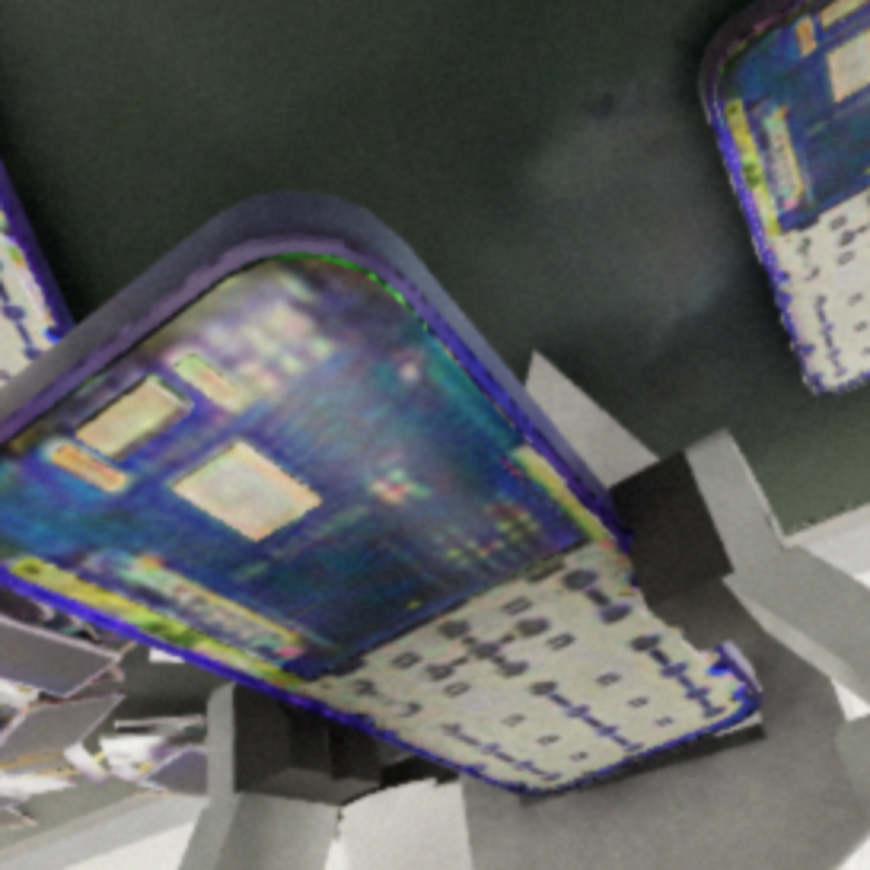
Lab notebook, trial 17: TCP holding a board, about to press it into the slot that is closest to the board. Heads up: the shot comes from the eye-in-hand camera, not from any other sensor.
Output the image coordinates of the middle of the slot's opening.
x=630, y=750
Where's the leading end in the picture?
x=645, y=741
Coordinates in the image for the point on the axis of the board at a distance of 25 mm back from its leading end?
x=587, y=701
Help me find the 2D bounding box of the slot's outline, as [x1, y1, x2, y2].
[513, 686, 767, 808]
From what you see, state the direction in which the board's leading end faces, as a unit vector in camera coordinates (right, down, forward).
[0.50, 0.43, 0.75]
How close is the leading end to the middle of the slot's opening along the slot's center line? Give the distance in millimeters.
1.8 mm
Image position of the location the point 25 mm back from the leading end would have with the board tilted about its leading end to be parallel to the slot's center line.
x=591, y=716
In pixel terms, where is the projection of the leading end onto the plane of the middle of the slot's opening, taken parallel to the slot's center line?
x=649, y=742
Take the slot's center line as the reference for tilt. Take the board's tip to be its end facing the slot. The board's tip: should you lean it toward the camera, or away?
away
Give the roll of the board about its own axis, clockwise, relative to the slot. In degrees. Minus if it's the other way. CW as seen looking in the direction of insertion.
-5.0
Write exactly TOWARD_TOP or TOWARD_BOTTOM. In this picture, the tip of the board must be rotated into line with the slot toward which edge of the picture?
TOWARD_TOP
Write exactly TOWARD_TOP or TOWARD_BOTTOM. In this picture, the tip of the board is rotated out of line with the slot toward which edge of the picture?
TOWARD_BOTTOM
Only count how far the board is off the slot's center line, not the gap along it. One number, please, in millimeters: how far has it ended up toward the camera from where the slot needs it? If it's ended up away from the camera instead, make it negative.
+2.8 mm
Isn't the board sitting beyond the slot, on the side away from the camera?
No
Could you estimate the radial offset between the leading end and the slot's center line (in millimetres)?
3.9
